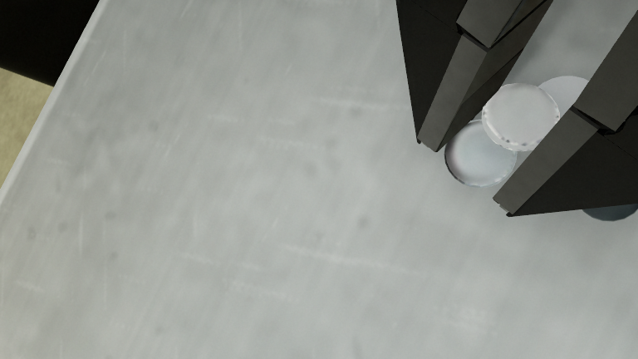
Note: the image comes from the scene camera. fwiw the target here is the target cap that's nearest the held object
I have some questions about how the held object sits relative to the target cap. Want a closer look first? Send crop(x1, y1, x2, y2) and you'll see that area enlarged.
crop(368, 0, 638, 270)
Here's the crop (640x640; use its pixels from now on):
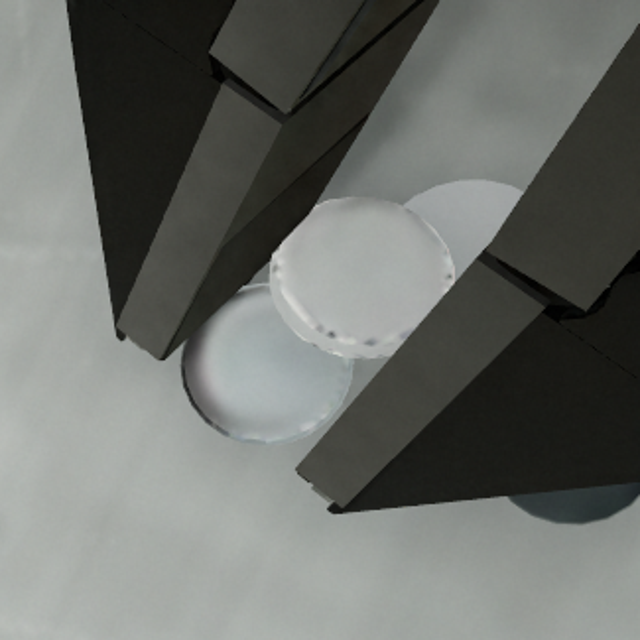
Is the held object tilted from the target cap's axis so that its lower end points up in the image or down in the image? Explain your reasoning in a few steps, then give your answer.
Lower end at (357, 280)
10 mm back along its center line: (380, 236)
If it were straight, that would be at (365, 257)
The difference has a component of 20.6 px up in the image
At about 9.36 px/mm, that's 20.6 / 9.36 = 2.2 mm
Its upper end leans asin(2.2 / 10) = 13° that way, so its lower end points down in the image
So: Down
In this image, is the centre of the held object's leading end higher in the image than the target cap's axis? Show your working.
Lower end at (357, 280), target cap at (265, 362)
Gap along the axis ≈ 3.6 mm
Pushed straight on, it lands at (355, 287)
Its miss has a component of 68.9 px up in the image
Scale that way ≈ 8.47 px/mm
Offset = 68.9 / 8.47 = 8.1 mm
So: Yes
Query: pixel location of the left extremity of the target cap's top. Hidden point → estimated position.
(179, 366)
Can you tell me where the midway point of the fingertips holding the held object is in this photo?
(301, 335)
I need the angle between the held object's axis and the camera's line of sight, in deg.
30
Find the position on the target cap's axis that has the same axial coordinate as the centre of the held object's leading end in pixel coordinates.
(265, 356)
